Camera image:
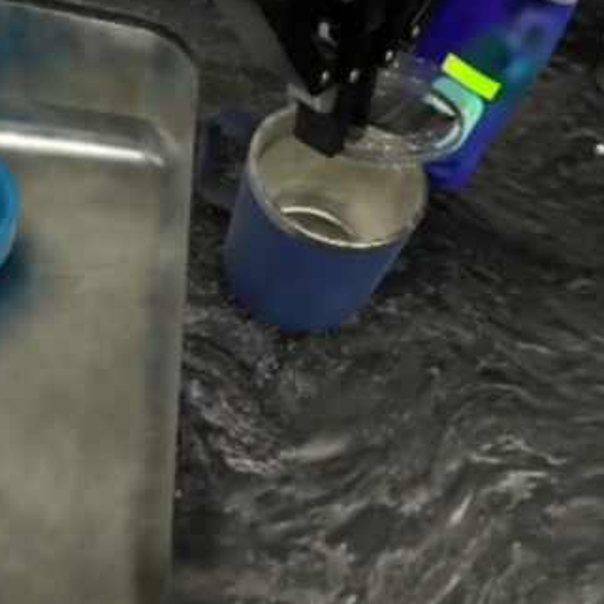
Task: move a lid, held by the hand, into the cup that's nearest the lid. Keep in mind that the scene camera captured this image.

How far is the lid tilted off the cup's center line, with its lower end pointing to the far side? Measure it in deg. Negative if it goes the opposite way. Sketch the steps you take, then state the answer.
Lower end at (381, 122)
10 mm back along its center line: (383, 104)
If it were straight, that would be at (388, 108)
The difference has a component of 2.5 px to the far side
At about 1.38 px/mm, that's 2.5 / 1.38 = 1.8 mm
Its top leans asin(1.8 / 10) = 10° that way, so its lower end points to the near side
=> -10

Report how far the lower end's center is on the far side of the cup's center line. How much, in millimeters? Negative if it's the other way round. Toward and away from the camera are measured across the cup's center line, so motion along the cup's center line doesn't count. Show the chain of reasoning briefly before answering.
Lower end at (381, 122), cup at (344, 168)
Gap along the axis ≈ 18.0 mm
Pushed straight in, it lands at (370, 145)
Its miss has a component of 32.0 px to the far side
Scale that way ≈ 1.45 px/mm
Offset = 32.0 / 1.45 = 22.1 mm
=> 22.1

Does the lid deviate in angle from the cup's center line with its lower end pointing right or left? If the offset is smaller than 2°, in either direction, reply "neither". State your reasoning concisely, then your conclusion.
Lower end at (381, 122)
10 mm back along its center line: (383, 104)
If it were straight, that would be at (388, 108)
The difference has a component of 6.3 px left
At about 2.1 px/mm, that's 6.3 / 2.1 = 3.0 mm
Its top leans asin(3.0 / 10) = 17° that way, so its lower end points right
=> right
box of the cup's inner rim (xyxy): [257, 104, 423, 240]
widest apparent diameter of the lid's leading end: 164 px
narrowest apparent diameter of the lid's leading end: 84 px
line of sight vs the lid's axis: 59°
